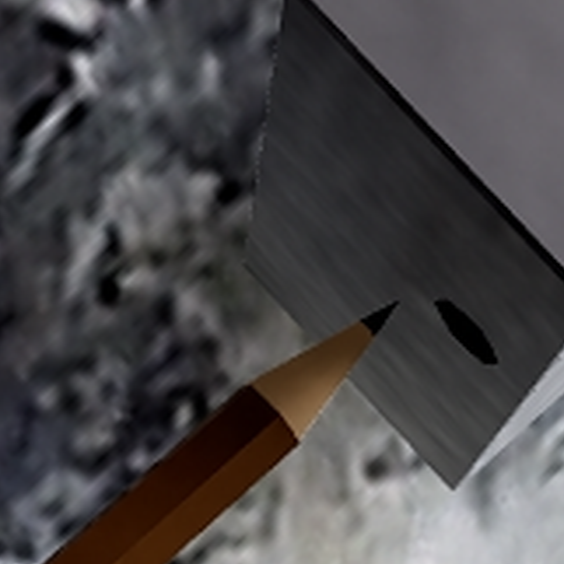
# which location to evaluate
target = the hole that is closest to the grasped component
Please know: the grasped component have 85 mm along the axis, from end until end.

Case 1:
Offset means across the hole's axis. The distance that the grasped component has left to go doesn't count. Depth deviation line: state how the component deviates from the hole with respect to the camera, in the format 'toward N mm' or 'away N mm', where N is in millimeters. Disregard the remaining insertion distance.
toward 2.9 mm
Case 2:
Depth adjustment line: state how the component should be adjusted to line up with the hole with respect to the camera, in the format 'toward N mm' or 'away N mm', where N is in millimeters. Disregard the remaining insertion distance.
away 2.9 mm
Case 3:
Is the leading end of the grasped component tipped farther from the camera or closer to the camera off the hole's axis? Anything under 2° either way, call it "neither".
neither
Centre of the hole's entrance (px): [466, 332]
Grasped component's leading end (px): [400, 299]
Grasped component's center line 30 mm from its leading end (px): [138, 533]
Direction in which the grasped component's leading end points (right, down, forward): [0.73, -0.66, 0.19]
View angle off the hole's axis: 74.4°
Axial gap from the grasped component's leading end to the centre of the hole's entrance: 3.3 mm
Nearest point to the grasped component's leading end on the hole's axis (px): [439, 356]
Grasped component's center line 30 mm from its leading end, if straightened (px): [136, 531]
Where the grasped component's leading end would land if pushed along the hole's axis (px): [428, 274]
